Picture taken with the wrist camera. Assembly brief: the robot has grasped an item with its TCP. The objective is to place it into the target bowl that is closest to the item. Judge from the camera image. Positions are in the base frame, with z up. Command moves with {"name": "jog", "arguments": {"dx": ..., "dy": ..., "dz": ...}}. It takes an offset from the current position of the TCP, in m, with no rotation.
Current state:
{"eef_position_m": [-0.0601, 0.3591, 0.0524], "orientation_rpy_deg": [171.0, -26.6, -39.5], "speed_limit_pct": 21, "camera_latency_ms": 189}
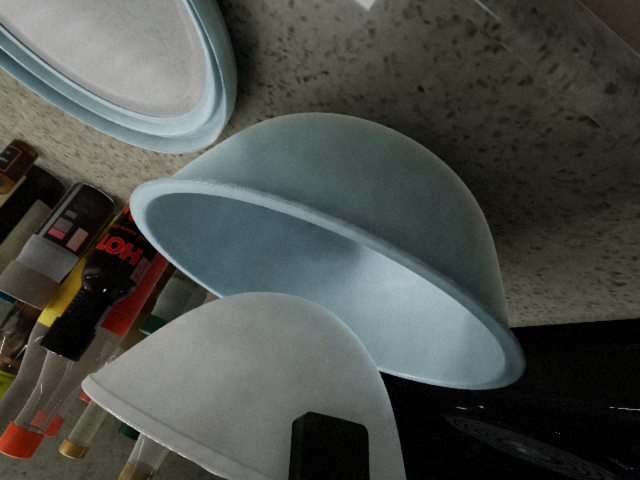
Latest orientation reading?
[171.0, -26.6, -39.5]

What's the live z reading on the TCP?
0.0524

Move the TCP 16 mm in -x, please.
{"name": "jog", "arguments": {"dx": -0.0160, "dy": 0.0000, "dz": 0.0000}}
